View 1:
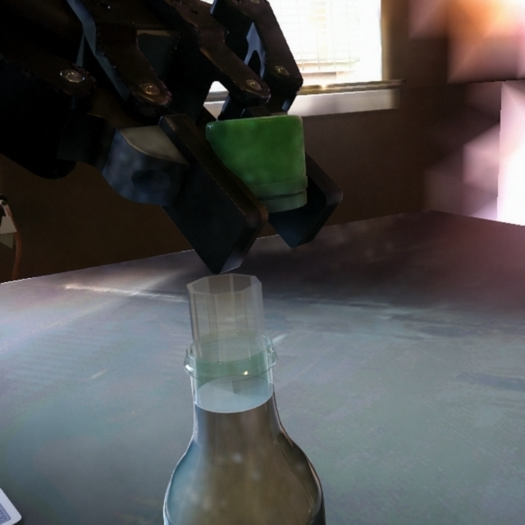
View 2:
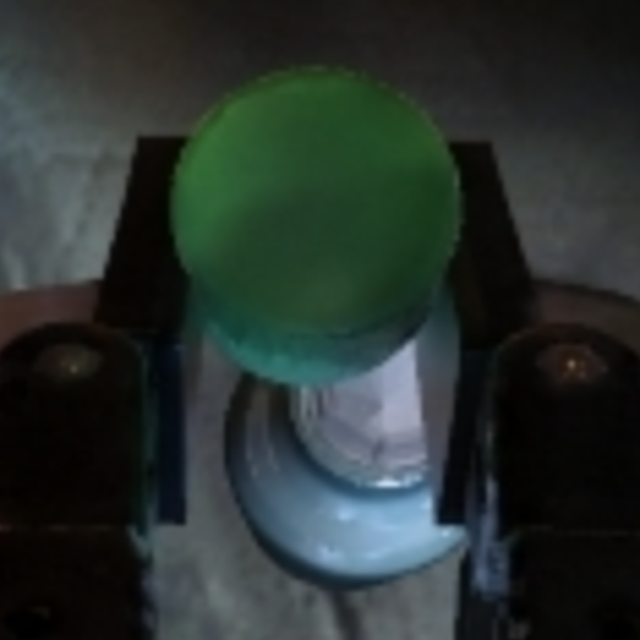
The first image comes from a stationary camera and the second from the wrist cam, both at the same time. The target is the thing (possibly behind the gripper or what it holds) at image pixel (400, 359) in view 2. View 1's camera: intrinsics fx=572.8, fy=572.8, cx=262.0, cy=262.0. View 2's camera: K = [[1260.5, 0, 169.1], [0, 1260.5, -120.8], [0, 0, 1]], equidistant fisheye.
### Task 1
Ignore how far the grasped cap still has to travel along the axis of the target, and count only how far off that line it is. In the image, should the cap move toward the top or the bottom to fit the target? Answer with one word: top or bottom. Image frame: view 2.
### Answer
bottom
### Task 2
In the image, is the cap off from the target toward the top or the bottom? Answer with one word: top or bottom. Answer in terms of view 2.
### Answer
top
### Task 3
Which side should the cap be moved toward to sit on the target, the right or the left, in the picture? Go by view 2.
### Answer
right
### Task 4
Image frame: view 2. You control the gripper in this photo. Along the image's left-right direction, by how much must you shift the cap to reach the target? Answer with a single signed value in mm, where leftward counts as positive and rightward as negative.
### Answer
-10.3 mm
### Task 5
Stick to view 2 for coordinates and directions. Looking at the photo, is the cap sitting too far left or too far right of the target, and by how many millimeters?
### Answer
Too far left, 10.3 mm
